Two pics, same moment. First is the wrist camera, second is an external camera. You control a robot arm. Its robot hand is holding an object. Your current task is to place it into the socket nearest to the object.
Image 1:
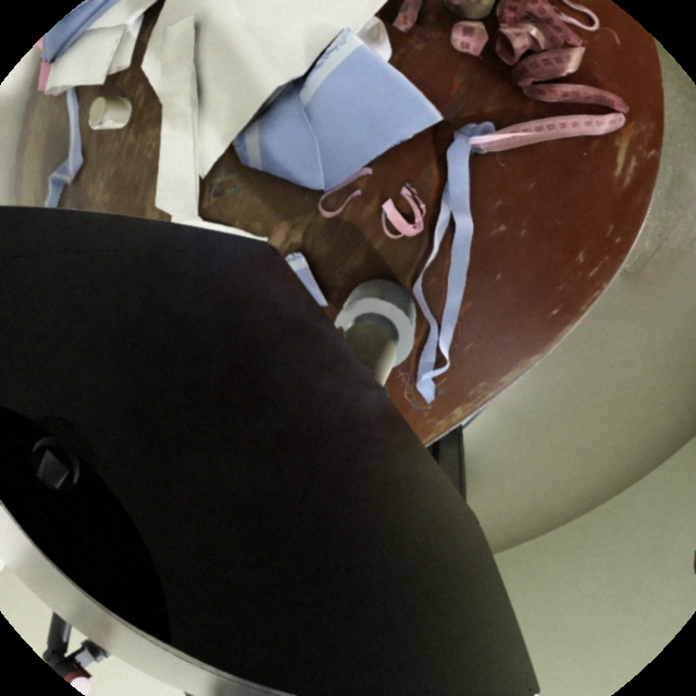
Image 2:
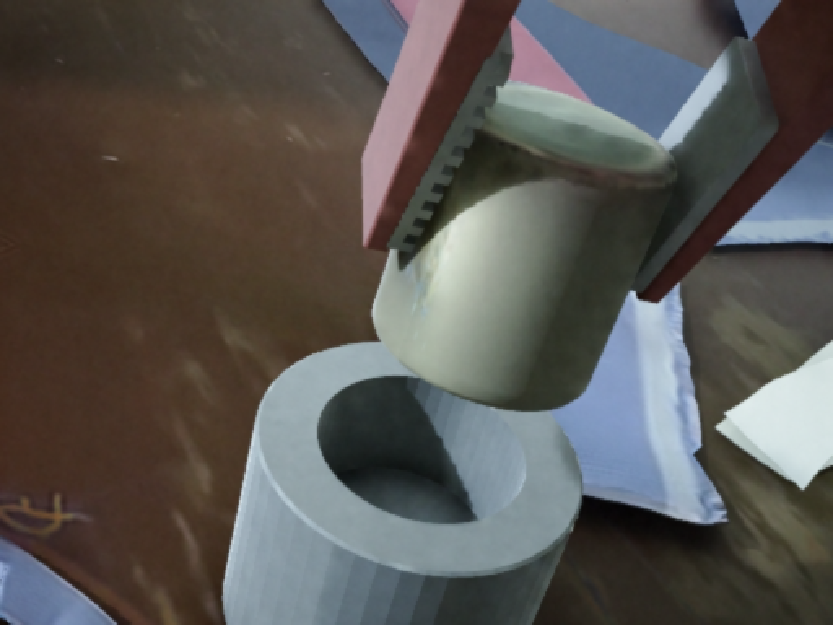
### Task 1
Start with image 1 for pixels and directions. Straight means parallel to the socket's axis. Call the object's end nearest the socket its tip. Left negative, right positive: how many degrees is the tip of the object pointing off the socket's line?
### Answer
8°

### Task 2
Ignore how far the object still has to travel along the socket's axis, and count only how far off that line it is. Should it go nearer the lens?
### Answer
No

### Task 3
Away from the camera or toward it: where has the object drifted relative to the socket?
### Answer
Toward it

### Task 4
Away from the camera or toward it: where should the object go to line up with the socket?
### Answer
Away from it

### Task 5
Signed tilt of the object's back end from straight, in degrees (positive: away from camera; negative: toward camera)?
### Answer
+2°
